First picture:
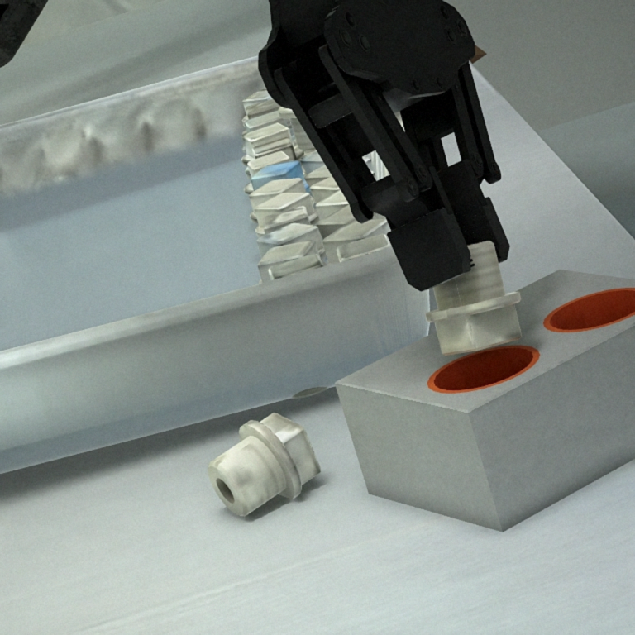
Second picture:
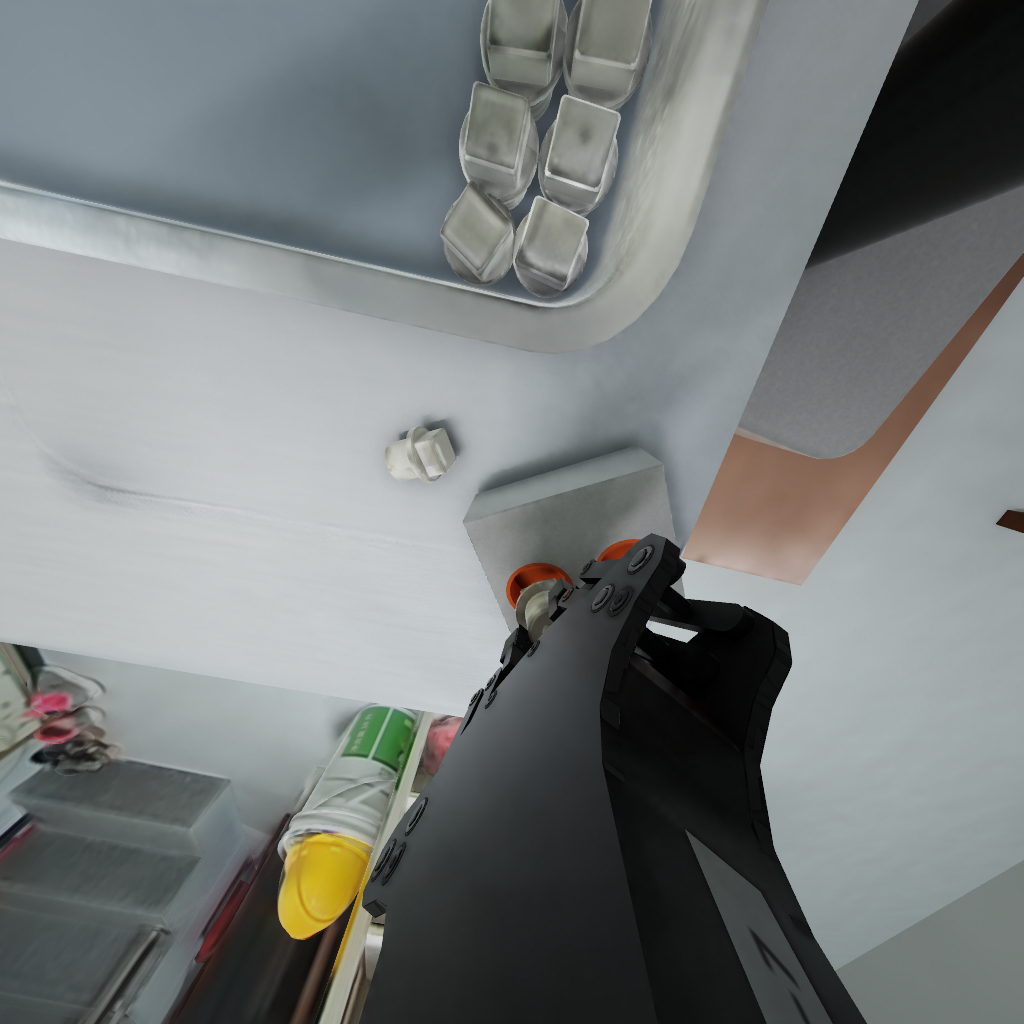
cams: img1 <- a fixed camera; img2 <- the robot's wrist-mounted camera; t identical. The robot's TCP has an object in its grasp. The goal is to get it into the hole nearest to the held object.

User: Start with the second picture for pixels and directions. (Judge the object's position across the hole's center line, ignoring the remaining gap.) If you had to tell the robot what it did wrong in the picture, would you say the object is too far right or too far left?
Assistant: I'd say it's too far right.

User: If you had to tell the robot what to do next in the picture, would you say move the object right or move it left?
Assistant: I'd say move it left.

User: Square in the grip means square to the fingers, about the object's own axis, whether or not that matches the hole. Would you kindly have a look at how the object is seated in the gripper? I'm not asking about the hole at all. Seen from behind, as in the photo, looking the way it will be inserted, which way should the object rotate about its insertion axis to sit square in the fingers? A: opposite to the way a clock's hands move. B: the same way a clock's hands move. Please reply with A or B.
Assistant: A

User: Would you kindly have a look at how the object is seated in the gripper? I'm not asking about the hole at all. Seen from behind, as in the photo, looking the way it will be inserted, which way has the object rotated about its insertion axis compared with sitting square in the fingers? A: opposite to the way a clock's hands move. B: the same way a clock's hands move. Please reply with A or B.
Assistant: B

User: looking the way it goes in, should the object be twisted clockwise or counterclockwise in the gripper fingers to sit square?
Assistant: counterclockwise

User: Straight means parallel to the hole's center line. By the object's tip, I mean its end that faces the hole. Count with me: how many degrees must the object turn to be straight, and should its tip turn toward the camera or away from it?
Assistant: 14 degrees, toward the camera.

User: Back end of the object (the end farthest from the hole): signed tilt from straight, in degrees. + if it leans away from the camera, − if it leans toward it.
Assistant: -14°

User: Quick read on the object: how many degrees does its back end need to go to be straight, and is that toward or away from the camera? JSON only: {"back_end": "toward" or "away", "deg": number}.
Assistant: {"back_end": "away", "deg": 14}

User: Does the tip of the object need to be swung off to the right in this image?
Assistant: Yes.

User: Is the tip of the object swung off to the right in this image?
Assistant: No.

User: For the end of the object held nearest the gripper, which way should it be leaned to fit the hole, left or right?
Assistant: left
